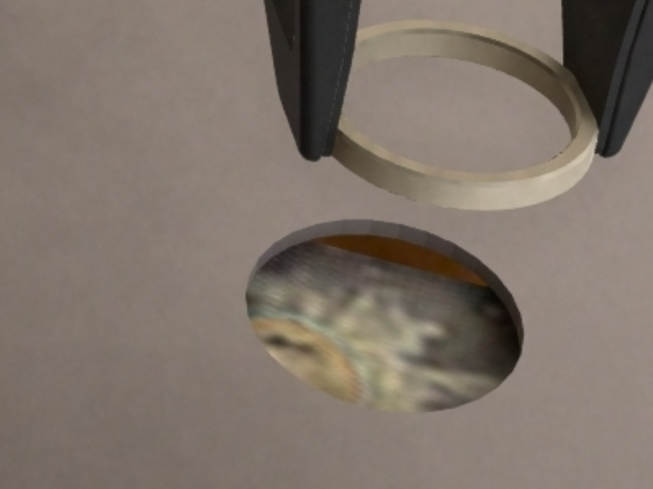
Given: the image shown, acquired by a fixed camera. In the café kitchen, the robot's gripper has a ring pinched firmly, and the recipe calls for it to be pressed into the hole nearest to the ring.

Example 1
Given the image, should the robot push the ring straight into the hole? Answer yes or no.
No. Tilt the ring's tail end 2.3° to the right and 5.9° nearer to the camera, pivoting on its bottom. Move the ring 1.8 mm to the left and 2.2 mm further from the camera. Then slide it straight in.

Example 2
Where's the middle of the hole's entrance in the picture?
(385, 314)

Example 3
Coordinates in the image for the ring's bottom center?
(450, 126)

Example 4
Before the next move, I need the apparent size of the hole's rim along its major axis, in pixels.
283 px

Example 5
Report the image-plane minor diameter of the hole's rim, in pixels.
183 px

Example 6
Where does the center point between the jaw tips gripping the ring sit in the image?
(441, 124)

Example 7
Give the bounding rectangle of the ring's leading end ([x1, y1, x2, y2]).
[306, 44, 593, 211]

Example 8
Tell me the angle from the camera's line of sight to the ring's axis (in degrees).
56.7°

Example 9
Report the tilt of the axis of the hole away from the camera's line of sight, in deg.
48.8°

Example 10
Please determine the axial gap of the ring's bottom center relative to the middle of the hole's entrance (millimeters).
29.4 mm

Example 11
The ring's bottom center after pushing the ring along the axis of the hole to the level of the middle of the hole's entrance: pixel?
(397, 331)

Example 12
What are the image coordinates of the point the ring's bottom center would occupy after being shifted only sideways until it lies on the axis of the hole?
(437, 109)

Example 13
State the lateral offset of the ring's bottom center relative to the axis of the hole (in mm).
2.8 mm
